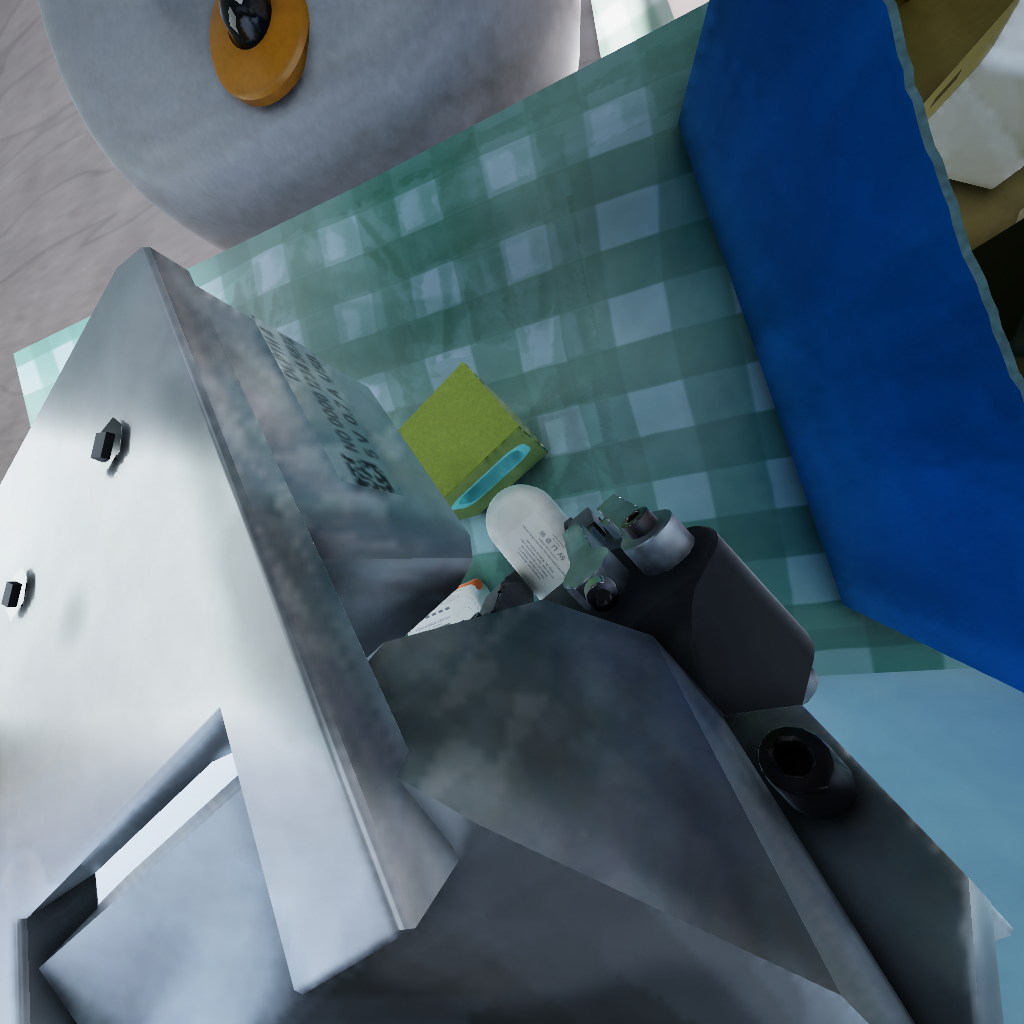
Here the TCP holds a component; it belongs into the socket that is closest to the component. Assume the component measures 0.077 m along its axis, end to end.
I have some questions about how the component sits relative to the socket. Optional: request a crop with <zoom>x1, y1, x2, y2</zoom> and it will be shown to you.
<zoom>430, 400, 610, 580</zoom>
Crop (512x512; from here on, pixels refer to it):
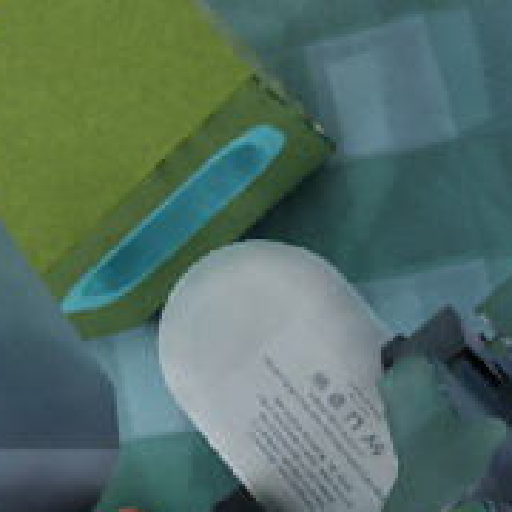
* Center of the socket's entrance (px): (176, 223)
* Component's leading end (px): (202, 267)
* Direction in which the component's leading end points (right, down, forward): [-0.63, -0.76, 0.17]
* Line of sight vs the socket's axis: 78 degrees
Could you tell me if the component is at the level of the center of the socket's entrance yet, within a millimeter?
No
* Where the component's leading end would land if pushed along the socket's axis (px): (168, 227)
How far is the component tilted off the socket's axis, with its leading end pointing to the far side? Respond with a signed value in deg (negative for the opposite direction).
5
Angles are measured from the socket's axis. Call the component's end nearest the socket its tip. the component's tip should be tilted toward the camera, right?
yes
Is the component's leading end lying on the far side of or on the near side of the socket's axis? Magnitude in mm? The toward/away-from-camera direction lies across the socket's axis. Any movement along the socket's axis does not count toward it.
Hard to tell from this view: probably between 10.0 mm to the near side and 1.0 mm to the far side. I'd look again from closer, or from another side.
